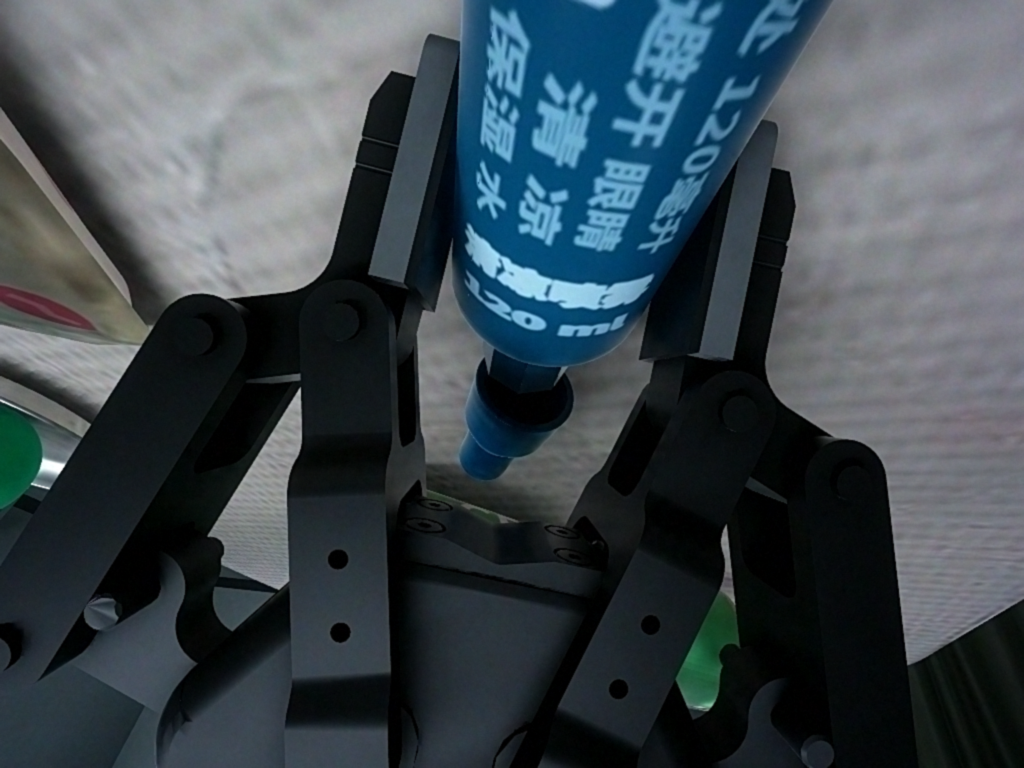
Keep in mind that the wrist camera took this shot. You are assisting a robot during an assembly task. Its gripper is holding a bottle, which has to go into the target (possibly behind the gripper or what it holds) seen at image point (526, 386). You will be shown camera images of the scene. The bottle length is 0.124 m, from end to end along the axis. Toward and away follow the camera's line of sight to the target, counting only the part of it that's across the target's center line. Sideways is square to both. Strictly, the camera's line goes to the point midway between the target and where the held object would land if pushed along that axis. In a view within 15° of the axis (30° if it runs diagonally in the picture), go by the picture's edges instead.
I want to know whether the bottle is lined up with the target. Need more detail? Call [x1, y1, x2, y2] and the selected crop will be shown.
[320, 60, 840, 580]
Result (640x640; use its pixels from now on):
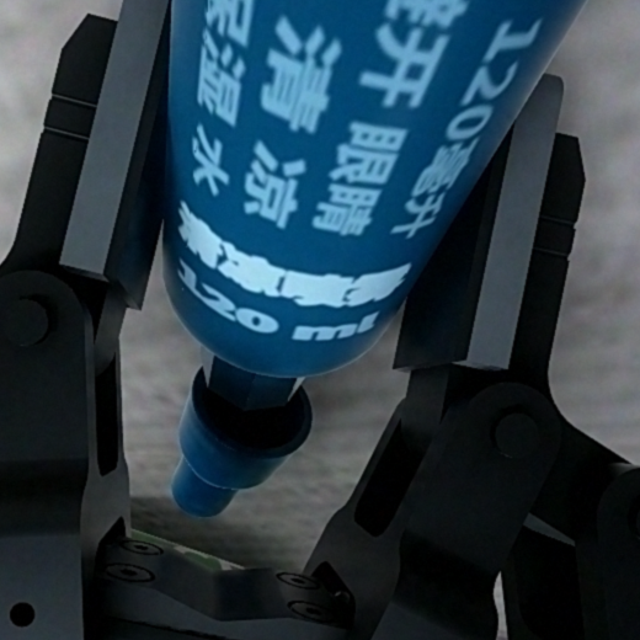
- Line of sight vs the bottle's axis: 35.1 degrees
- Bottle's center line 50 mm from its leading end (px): (316, 155)
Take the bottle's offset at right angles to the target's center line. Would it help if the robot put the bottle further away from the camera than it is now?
No
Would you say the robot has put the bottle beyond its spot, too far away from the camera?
Yes
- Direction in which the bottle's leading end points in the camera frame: [-0.14, 0.50, 0.85]
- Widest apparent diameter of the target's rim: 109 px
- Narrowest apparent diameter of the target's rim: 83 px
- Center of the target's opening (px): (254, 401)
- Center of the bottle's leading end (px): (252, 365)
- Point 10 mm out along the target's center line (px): (270, 374)
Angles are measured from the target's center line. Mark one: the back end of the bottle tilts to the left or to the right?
left
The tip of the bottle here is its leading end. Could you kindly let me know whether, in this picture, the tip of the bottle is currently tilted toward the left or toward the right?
The tip is tilted toward the right.
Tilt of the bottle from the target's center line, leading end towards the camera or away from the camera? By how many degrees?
Away, 8.8 degrees
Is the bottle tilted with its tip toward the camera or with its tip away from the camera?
It's tilted 8.8° with its tip away from the camera.
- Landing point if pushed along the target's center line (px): (239, 389)
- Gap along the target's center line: 8.7 mm
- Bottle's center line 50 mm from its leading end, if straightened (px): (371, 148)
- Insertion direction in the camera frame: [-0.31, 0.55, 0.77]
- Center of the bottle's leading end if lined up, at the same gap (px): (268, 377)
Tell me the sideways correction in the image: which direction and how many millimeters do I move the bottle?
Right, 4.2 mm
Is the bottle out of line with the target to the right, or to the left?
left
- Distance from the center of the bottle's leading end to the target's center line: 4.2 mm
